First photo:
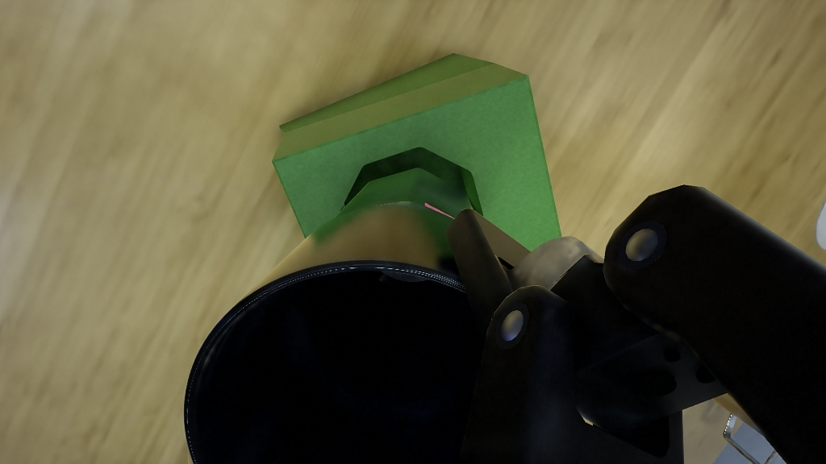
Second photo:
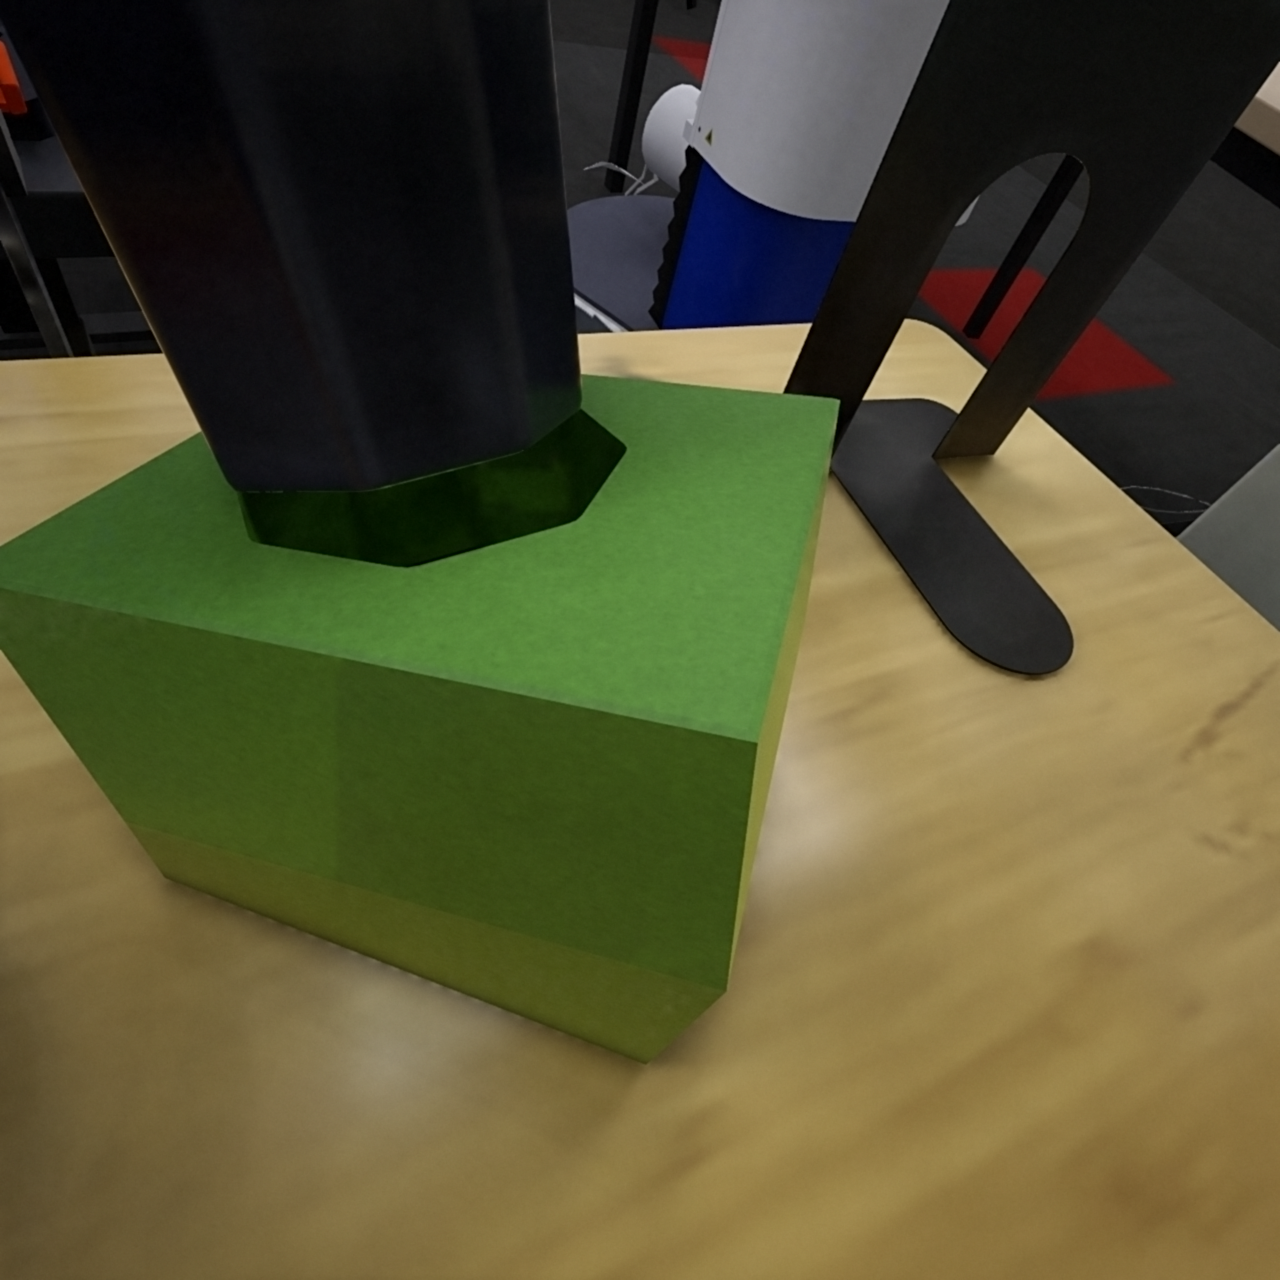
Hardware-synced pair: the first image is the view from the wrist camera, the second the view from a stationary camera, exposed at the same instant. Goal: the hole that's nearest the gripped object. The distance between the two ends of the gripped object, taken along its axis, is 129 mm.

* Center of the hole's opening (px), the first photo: (413, 219)
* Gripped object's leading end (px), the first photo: (412, 231)
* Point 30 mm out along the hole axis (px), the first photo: (422, 248)
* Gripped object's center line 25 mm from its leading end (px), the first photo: (408, 253)
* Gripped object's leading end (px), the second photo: (407, 435)
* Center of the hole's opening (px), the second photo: (433, 459)
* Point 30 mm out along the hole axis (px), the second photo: (393, 258)
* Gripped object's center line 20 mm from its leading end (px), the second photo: (369, 297)
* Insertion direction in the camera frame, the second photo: [0.01, 0.77, 0.64]
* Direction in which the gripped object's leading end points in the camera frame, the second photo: [0.12, 0.85, 0.51]
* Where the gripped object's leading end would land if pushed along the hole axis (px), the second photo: (414, 466)
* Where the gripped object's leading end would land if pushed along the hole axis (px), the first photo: (411, 227)

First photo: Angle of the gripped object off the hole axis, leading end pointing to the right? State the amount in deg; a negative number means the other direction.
8.4

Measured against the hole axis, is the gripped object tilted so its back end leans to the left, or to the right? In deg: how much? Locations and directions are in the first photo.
8.4 degrees left

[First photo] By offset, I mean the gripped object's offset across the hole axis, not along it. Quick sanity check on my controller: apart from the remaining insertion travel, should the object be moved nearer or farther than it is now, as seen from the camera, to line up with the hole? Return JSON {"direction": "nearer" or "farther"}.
{"direction": "nearer"}

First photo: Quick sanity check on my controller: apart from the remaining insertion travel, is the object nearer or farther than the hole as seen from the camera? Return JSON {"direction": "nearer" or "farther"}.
{"direction": "farther"}

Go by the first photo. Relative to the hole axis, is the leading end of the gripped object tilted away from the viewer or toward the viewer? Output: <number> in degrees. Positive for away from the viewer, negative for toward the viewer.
6.5

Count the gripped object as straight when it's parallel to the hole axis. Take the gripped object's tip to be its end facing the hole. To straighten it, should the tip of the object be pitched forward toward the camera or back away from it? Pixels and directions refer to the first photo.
The tip should be pitched forward toward the camera.

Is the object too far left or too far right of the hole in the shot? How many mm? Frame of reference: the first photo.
Left, 1.7 mm

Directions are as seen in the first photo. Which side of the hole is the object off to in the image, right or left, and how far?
Left, 1.7 mm

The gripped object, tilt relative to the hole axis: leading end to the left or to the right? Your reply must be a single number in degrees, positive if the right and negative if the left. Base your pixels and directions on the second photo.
3.1

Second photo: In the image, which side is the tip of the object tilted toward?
Right

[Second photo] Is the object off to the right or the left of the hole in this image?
The left

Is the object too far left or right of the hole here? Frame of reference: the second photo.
left
